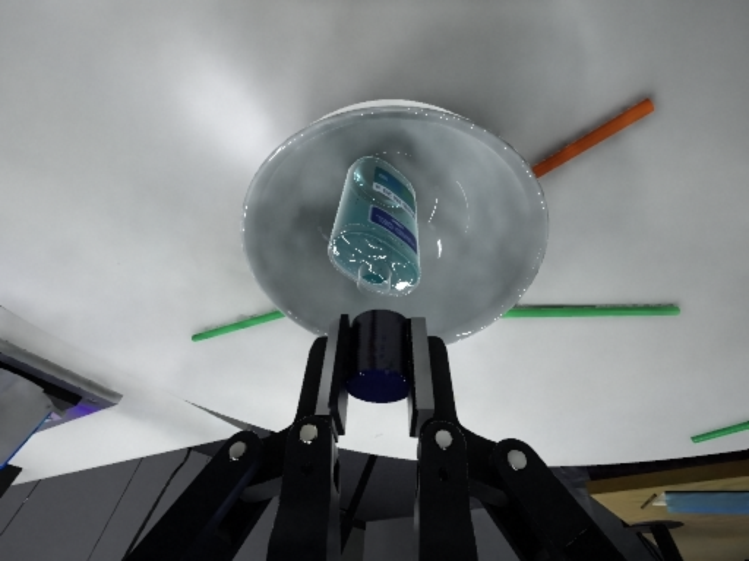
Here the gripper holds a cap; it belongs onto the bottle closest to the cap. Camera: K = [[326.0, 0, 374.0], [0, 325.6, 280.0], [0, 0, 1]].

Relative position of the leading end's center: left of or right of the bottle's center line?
right
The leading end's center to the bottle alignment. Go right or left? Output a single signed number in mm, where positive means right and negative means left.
-4.6
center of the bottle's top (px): [374, 272]
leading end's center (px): [381, 327]
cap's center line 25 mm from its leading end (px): [379, 385]
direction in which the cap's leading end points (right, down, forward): [0.04, -0.72, 0.69]
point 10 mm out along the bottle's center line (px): [373, 287]
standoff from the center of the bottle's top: 32.2 mm
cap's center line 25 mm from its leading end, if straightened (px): [377, 383]
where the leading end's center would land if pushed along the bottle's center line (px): [384, 273]
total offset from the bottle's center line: 4.6 mm
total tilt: 3°
